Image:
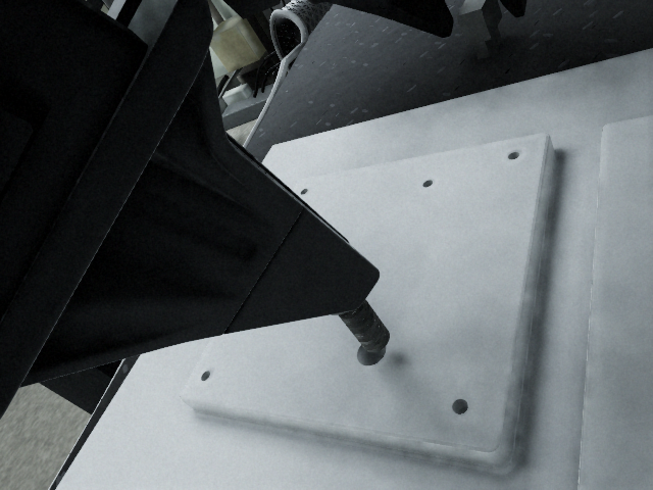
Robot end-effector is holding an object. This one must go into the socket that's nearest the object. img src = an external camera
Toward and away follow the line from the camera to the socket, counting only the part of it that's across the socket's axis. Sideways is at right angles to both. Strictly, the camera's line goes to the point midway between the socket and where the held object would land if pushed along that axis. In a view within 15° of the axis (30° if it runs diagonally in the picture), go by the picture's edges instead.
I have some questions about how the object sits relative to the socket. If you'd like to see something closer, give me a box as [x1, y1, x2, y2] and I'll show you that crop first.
[350, 290, 460, 400]
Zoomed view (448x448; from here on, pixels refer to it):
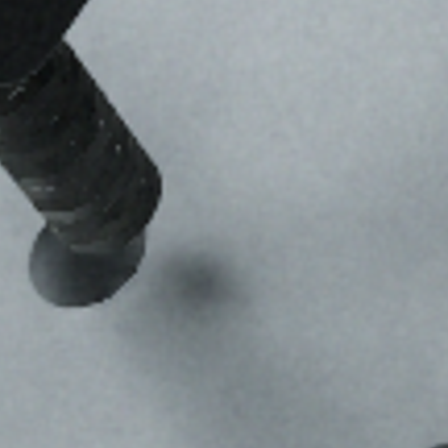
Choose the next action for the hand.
Shift the object 3.2 mm to the left and 3.2 mm further from the camera. Then guide it straight in.
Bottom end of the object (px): (109, 204)
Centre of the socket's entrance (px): (86, 249)
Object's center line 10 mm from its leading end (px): (44, 118)
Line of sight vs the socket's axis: 42°
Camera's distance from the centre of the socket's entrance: 14.8 cm
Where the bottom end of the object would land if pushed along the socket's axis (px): (143, 247)
